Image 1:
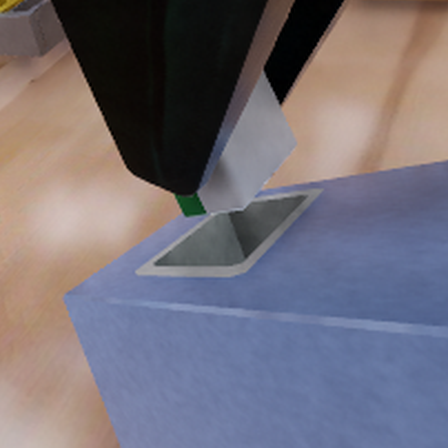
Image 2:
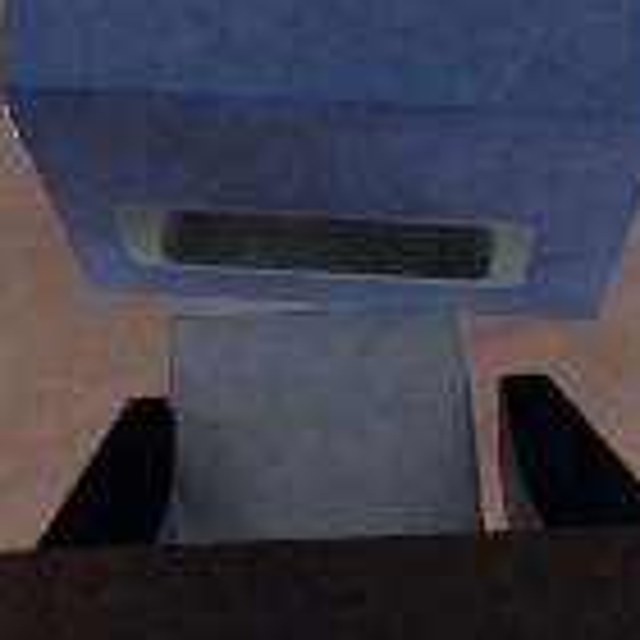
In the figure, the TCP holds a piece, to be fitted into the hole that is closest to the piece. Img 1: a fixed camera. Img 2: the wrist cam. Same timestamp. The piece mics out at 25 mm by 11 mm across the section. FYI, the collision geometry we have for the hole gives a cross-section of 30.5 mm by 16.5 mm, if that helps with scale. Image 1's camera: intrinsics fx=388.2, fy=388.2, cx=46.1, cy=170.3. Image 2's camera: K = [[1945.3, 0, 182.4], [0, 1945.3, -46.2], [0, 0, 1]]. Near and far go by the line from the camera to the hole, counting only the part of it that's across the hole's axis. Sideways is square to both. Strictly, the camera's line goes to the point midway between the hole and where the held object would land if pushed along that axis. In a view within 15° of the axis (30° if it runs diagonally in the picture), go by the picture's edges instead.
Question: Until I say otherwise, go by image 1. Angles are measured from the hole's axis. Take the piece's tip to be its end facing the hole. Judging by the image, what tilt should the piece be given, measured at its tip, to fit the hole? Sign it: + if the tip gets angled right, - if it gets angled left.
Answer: -5°
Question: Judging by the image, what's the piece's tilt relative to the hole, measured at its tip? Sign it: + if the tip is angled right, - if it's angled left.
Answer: 5°
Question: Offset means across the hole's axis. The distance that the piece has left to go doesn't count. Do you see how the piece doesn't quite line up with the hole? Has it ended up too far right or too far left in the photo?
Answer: It's ended up too far right.
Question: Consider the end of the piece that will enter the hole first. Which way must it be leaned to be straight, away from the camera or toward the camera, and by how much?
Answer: Toward the camera, 5°
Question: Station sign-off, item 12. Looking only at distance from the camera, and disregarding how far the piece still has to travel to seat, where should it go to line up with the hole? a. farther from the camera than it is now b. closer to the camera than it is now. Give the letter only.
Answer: a
